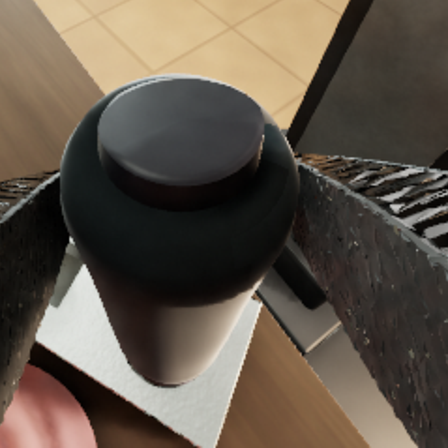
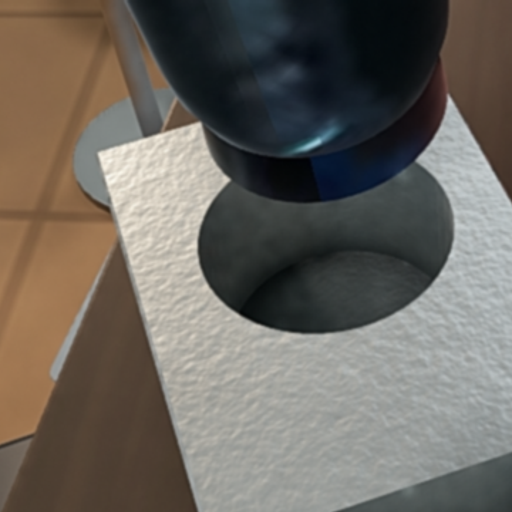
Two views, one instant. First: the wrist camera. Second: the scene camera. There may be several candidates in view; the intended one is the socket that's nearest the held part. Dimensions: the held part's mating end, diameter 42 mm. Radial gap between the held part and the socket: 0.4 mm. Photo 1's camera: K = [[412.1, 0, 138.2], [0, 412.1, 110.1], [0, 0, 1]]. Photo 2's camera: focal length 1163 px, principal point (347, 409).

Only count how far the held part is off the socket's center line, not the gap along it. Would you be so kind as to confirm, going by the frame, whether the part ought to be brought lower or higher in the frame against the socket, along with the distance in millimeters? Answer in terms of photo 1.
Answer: Higher, 4 mm

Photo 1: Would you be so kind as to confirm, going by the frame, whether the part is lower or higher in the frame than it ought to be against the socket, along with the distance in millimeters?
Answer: Lower, 4 mm

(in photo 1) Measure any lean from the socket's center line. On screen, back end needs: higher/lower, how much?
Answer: Lower, 6.6°
